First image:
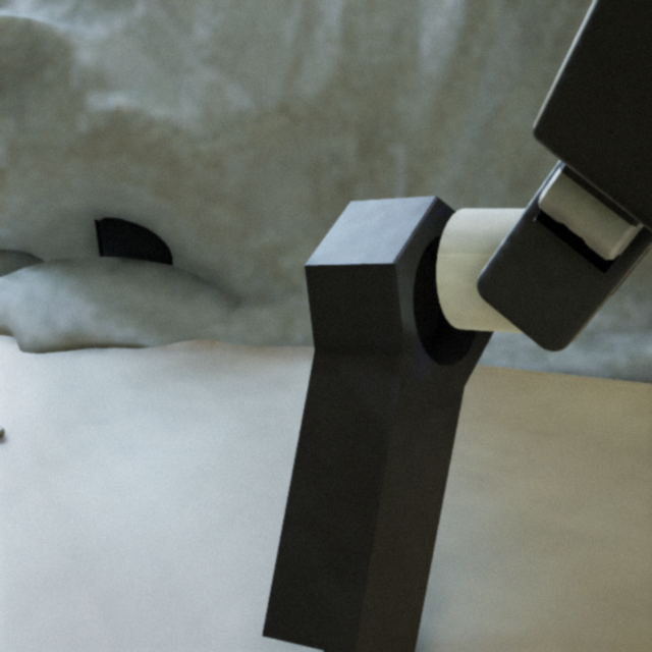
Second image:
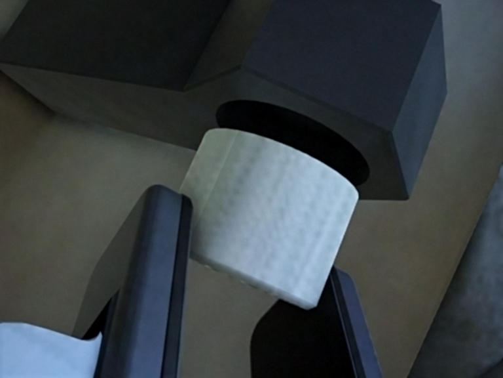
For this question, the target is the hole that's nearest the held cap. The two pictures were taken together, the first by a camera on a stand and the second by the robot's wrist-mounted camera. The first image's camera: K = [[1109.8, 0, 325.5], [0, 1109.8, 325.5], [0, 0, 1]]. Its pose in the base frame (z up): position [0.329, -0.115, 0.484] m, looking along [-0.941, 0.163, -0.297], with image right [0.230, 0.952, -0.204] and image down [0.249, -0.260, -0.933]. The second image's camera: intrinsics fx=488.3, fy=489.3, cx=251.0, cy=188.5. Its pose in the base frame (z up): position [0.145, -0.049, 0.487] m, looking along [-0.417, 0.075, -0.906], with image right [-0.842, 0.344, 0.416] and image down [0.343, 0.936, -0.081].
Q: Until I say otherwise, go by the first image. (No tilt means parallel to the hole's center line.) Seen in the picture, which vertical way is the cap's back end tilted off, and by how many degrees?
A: Down, 3°
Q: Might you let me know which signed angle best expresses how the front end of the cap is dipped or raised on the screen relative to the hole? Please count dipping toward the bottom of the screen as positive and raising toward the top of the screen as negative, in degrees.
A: -3°
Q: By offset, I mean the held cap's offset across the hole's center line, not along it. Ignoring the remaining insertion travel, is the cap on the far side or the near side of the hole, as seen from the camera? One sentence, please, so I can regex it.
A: It is on the near side.
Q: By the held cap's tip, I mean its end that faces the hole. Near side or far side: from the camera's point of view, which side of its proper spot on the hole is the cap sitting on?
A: Near side
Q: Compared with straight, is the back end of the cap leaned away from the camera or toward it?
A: Away from the camera
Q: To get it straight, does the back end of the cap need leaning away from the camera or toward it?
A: Toward the camera
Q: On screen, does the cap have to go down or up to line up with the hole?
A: Down
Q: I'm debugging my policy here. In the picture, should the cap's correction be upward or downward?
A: Downward
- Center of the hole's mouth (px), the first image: [448, 299]
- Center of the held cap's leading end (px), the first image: [464, 269]
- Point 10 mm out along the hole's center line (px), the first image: [488, 299]
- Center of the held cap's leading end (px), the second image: [279, 168]
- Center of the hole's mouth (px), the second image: [290, 148]
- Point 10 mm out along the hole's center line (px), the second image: [268, 196]
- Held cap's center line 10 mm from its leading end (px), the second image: [255, 226]
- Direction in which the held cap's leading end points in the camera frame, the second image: [0.39, -0.90, 0.19]
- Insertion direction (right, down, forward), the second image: [0.40, -0.88, 0.26]
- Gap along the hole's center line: 7 mm
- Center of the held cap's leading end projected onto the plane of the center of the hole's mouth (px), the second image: [297, 129]
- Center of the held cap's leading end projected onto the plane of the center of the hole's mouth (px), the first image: [434, 269]
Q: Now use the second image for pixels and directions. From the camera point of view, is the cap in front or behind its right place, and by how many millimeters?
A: In front, 9 mm
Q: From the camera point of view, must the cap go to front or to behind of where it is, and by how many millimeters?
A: To behind, 9 mm
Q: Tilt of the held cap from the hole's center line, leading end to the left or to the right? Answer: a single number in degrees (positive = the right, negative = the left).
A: -1
